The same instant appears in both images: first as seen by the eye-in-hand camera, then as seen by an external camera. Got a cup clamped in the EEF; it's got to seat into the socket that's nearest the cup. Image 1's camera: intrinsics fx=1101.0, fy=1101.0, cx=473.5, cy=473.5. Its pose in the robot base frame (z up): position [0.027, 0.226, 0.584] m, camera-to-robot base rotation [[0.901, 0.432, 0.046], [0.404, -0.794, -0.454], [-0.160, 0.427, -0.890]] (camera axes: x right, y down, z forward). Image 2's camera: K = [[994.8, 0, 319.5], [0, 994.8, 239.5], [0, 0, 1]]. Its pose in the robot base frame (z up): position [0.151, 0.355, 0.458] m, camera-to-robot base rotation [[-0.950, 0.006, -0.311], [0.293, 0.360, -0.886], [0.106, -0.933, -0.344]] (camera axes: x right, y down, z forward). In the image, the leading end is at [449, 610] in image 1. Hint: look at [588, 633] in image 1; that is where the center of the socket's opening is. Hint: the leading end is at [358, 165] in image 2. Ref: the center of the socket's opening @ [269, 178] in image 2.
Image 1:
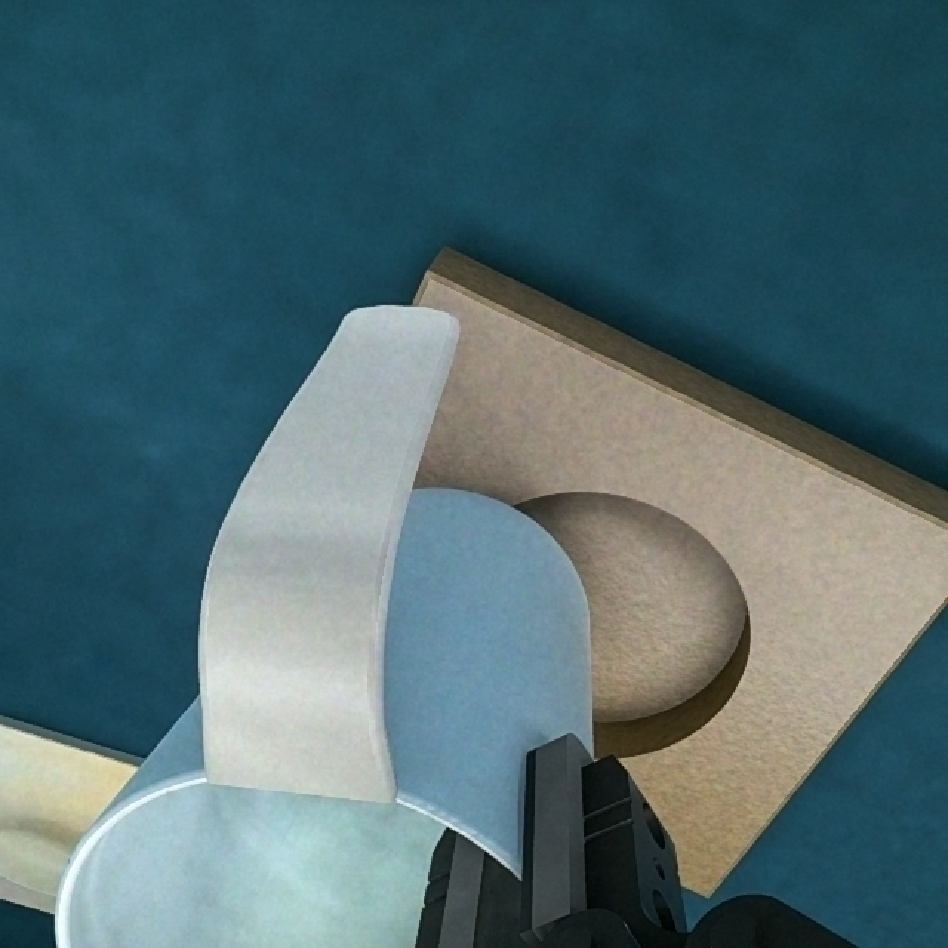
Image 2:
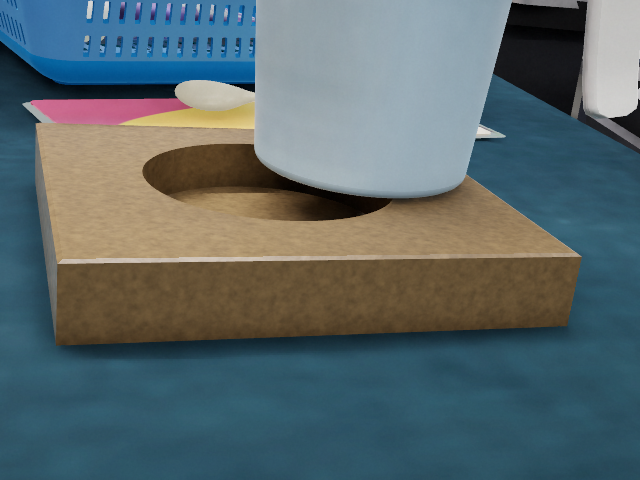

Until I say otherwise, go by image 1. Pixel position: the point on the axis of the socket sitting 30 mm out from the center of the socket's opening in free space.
[577, 717]

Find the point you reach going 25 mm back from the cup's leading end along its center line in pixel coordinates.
[427, 674]

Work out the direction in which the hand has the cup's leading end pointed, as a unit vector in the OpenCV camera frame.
[0.16, -0.41, 0.90]

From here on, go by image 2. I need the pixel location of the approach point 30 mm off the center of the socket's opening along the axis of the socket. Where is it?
[279, 72]

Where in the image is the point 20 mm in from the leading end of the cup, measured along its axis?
[367, 100]

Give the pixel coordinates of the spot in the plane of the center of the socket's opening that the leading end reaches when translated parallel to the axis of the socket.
[358, 169]

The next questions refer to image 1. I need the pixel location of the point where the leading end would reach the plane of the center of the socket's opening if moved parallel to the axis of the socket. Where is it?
[450, 607]

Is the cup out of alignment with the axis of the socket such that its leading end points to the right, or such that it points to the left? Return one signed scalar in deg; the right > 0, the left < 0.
0

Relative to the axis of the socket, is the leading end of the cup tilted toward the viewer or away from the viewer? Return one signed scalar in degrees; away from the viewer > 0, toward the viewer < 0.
1

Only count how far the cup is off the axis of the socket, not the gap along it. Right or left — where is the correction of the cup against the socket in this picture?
Right

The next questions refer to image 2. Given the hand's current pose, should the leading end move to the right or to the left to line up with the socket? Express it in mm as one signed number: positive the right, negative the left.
-25

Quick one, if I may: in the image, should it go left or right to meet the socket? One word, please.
left
